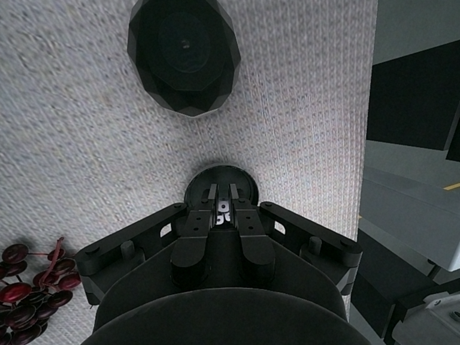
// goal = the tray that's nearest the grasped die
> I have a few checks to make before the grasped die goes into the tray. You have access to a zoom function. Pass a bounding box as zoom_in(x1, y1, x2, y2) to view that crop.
zoom_in(170, 130, 300, 260)
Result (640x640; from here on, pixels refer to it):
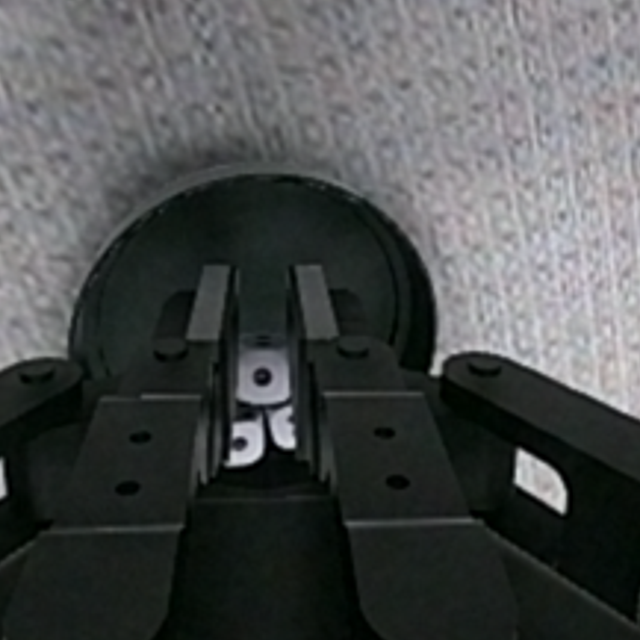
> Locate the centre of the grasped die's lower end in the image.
(262, 357)
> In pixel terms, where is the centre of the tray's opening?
(260, 352)
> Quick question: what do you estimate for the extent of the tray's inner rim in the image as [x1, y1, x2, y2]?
[73, 179, 433, 501]
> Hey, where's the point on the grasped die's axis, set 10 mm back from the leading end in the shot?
(262, 374)
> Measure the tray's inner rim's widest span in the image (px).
365 px
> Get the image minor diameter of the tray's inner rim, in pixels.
316 px
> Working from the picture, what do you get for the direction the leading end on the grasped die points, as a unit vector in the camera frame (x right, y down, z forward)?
[-0.03, -0.15, 0.99]
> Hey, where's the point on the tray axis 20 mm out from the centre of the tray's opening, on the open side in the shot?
(274, 403)
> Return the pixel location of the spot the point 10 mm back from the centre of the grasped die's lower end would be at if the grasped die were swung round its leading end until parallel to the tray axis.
(269, 382)
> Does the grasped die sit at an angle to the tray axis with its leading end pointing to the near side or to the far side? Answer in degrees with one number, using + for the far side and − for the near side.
+12
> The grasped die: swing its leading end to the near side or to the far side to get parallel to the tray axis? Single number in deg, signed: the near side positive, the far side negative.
+12
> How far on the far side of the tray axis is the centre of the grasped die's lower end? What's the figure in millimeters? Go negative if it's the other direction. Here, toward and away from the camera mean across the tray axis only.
+0.6
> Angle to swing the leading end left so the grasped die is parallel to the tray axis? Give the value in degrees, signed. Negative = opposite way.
+6
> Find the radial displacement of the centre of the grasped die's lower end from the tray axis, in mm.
0.6 mm
